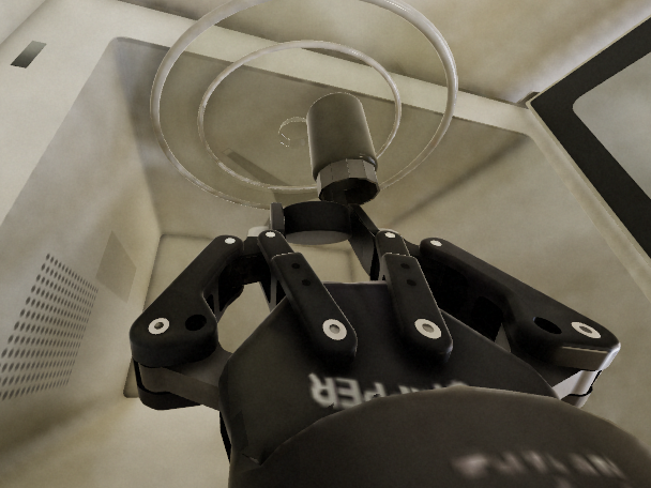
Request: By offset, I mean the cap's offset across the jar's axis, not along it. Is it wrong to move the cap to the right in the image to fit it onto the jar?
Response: No
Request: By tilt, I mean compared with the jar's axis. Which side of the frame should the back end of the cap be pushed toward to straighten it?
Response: Right
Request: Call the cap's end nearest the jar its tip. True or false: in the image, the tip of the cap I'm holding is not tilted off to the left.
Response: True
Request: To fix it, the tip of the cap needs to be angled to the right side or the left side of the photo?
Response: It needs to be angled to the left side.
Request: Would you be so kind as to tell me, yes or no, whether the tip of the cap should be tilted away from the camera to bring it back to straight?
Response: Yes
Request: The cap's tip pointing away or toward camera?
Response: toward
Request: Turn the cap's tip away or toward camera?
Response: away
